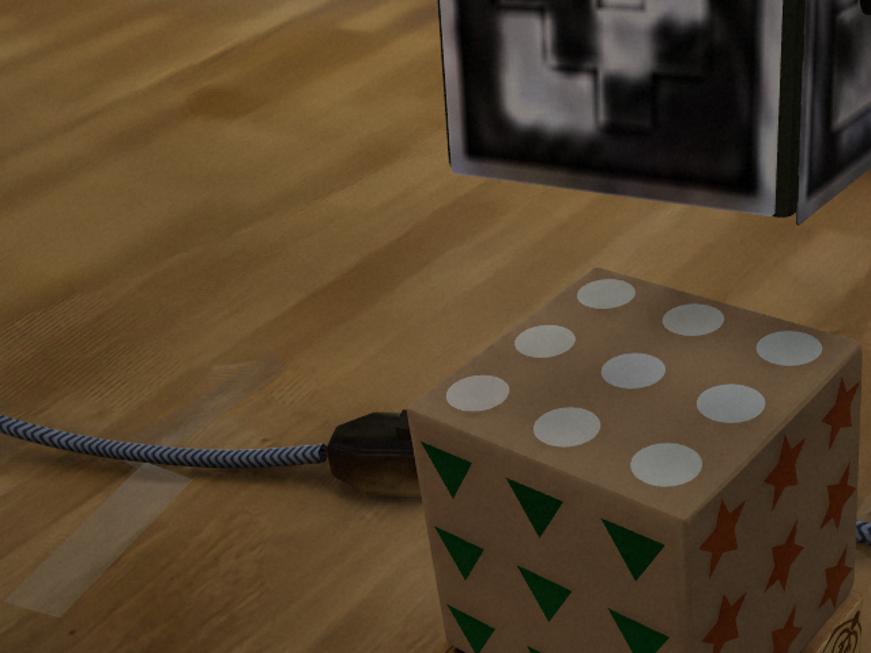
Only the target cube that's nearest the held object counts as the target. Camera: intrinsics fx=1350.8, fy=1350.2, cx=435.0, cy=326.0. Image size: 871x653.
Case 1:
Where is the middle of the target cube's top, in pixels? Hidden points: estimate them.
(633, 368)

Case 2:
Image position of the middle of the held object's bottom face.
(693, 151)

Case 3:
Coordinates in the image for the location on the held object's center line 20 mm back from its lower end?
(694, 22)

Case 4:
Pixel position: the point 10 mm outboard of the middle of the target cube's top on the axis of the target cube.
(630, 316)

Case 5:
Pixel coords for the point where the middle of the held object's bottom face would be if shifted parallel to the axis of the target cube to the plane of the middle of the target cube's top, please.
(699, 348)

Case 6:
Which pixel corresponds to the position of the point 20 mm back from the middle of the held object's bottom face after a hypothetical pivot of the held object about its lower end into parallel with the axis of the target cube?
(689, 27)

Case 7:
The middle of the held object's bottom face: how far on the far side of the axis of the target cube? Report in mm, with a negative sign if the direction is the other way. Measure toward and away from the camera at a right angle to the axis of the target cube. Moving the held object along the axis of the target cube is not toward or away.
5

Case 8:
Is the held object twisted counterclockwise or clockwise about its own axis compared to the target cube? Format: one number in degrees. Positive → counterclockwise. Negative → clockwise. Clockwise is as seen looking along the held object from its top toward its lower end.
6

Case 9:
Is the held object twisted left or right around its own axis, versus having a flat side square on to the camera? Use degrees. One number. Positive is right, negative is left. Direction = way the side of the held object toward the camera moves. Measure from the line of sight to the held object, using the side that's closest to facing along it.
-26

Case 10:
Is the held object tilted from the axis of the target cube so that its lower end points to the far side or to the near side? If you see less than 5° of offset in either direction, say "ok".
Near side

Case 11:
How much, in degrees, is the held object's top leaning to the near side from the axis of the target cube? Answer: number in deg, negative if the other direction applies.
-7

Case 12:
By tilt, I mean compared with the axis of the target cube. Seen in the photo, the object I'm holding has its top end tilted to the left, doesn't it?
No

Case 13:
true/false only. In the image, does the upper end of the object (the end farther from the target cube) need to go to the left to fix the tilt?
true

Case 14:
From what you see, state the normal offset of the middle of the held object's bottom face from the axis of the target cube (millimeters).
12 mm
